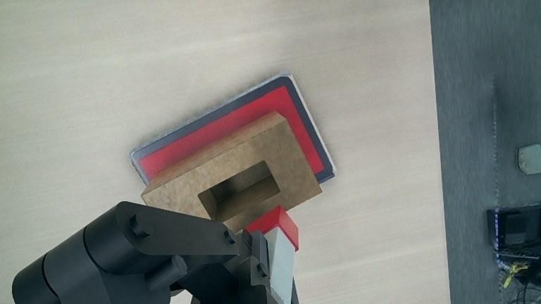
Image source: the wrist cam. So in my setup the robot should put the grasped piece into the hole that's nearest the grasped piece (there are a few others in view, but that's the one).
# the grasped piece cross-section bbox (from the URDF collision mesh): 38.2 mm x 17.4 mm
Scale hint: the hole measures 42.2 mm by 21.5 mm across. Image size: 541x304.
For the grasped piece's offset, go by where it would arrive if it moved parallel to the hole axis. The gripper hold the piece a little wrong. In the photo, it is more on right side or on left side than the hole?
Right side

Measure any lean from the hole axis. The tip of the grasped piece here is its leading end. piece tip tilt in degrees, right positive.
11

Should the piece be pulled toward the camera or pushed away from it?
pulled

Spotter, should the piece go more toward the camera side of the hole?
Yes

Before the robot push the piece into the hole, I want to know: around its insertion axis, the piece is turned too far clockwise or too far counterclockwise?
Too far counterclockwise

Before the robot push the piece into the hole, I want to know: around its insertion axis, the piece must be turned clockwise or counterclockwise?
Clockwise

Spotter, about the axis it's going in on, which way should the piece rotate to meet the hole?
Clockwise
